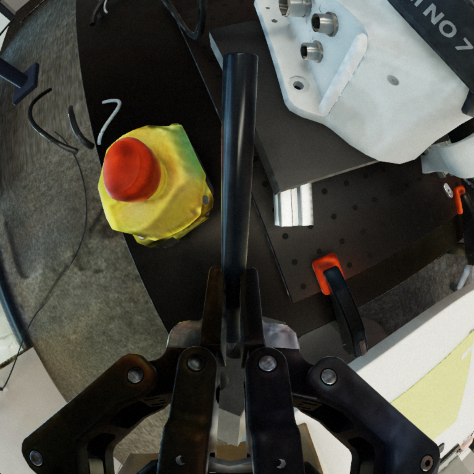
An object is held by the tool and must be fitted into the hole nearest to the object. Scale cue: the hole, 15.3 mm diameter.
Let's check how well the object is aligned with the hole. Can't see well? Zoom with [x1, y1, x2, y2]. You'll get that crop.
[180, 280, 280, 380]
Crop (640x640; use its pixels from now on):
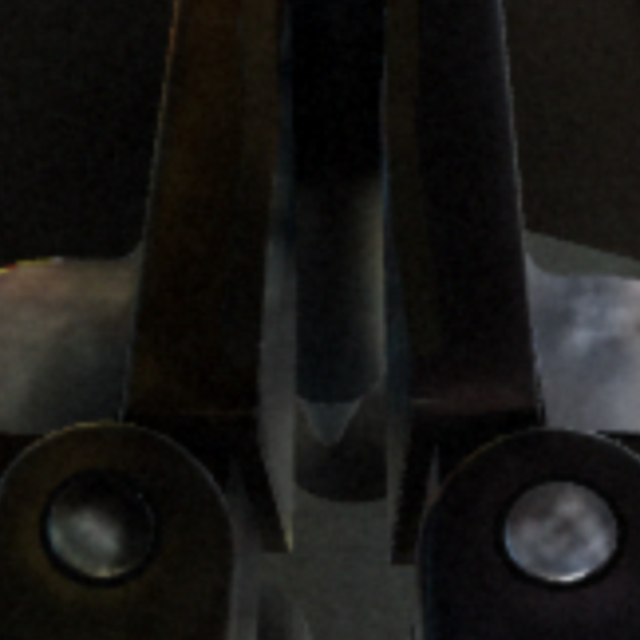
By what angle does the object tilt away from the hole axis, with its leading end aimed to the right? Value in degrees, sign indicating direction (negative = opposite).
-1
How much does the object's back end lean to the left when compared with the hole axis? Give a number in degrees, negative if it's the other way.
-1
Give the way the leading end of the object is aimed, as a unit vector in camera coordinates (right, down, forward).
[-0.03, 0.84, 0.55]
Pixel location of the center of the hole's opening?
(352, 444)
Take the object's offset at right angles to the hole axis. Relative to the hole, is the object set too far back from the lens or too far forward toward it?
Too far forward toward the lens, 1.8 mm.
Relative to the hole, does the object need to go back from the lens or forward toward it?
Back from the lens, 1.8 mm.
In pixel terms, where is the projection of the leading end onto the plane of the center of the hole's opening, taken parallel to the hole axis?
(328, 457)
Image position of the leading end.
(328, 437)
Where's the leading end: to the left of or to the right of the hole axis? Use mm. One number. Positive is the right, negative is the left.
-2.4
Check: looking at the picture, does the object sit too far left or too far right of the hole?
Too far left
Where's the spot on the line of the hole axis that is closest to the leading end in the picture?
(353, 424)
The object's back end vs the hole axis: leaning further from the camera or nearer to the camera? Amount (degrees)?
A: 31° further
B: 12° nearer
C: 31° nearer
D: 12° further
B
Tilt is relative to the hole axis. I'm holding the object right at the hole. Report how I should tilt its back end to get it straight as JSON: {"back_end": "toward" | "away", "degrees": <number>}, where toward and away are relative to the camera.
{"back_end": "away", "degrees": 12}
